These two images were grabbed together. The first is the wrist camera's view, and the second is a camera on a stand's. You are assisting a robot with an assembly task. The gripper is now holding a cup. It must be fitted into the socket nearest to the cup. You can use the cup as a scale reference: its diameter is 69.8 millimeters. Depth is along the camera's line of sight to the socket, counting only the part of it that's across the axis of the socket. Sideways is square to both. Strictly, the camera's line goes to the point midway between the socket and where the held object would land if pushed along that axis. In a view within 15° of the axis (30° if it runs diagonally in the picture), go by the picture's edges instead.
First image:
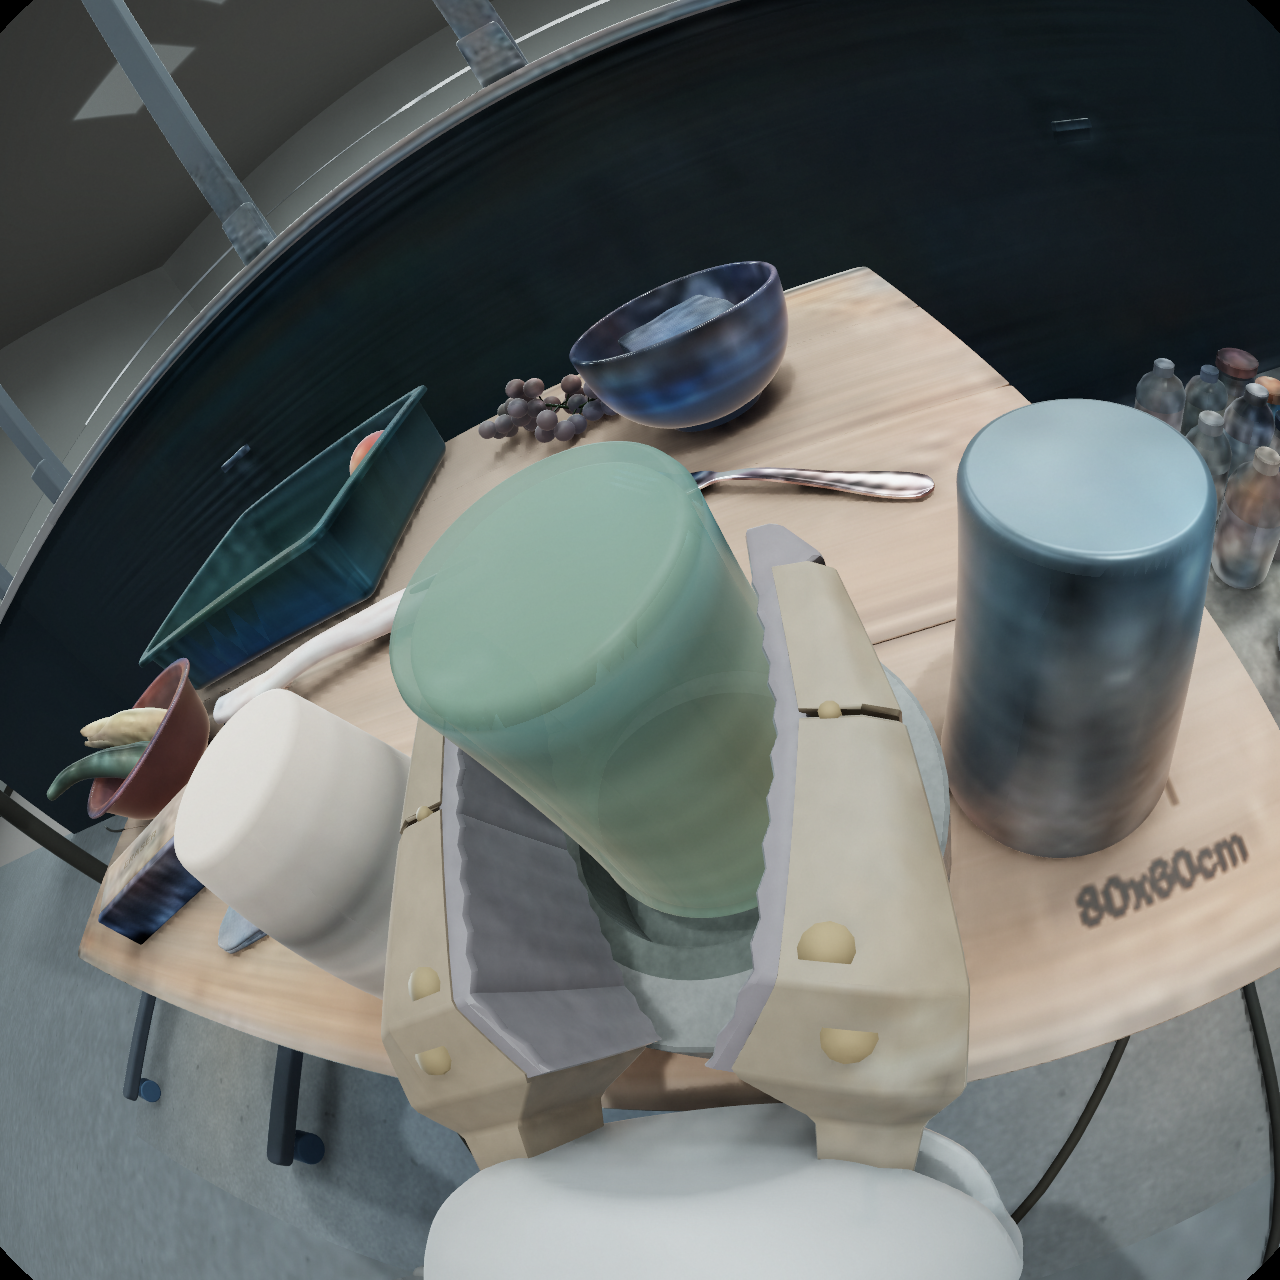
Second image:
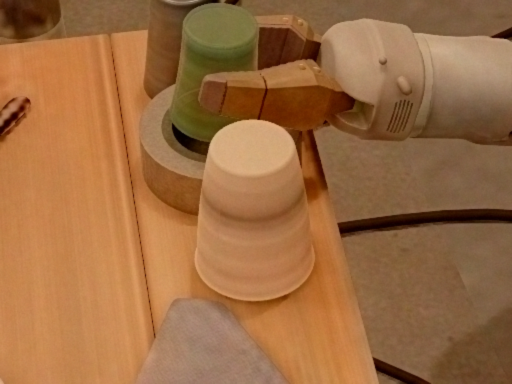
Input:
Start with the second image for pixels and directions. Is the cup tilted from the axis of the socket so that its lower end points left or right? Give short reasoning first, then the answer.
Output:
Lower end at (214, 114)
50 mm back along its center line: (218, 61)
If it were straight, that would be at (212, 62)
The difference has a component of 5.8 px right
At about 1.34 px/mm, that's 5.8 / 1.34 = 4.3 mm
Its back end leans asin(4.3 / 50) = 5° that way, so its lower end points left
Answer: Left

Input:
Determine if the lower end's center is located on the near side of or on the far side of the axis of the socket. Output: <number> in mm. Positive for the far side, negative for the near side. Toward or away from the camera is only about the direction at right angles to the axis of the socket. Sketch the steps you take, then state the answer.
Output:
The second image: lower end at (214, 114), socket at (220, 124)
The first image: lower end at (713, 782), socket at (702, 809)
Let g be the gap along the axis, d the offset away from the second image's camera, and s the offset to the right in the second image
s ≈ -3.9 mm
In the second image it looks 8.2 mm out along the axis: 0.76 g + 0.65 d = 8.2
In the first image it looks 3.4 mm out along the axis: 0.56 g - 0.53 d - 0.64 s = 3.4
Solving: g = 6.4 mm, d = 5.1 mm
Answer: 5.1

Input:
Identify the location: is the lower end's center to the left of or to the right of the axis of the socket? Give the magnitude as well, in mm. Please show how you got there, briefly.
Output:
Lower end at (214, 114), socket at (220, 124)
Gap along the axis ≈ 6.5 mm
Pushed straight in, it lands at (215, 120)
Its miss has a component of 5.1 px left
Scale that way ≈ 1.31 px/mm
Offset = 5.1 / 1.31 = 3.9 mm
Answer: 3.9 mm left

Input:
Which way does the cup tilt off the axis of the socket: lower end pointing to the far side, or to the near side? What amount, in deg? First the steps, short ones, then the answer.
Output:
Lower end at (214, 114)
50 mm back along its center line: (218, 61)
If it were straight, that would be at (212, 62)
The difference has a component of 0.8 px to the far side
At about 0.84 px/mm, that's 0.8 / 0.84 = 1.0 mm
Its back end leans asin(1.0 / 50) = 1° that way, so its lower end points to the near side
Answer: 1° to the near side
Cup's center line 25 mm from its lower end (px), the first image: (675, 738)
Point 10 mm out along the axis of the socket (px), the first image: (688, 791)
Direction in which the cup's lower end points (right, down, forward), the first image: [0.43, 0.57, 0.70]
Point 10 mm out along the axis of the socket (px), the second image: (219, 114)
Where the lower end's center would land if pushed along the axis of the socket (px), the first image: (722, 793)
